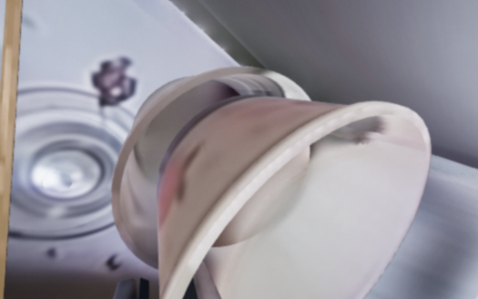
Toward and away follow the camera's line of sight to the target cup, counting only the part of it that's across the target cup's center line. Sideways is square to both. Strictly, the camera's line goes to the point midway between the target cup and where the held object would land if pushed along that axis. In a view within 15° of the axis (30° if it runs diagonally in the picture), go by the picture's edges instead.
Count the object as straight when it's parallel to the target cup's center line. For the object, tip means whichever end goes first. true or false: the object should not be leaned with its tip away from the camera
false
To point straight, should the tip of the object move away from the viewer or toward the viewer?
away
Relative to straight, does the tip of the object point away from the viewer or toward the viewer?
toward
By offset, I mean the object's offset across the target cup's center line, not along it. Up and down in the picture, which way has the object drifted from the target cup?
Up
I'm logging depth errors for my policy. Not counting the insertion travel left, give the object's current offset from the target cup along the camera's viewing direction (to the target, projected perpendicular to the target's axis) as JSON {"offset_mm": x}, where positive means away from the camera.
{"offset_mm": -6.0}
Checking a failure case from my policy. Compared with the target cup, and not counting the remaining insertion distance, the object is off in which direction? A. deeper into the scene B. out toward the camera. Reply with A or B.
B
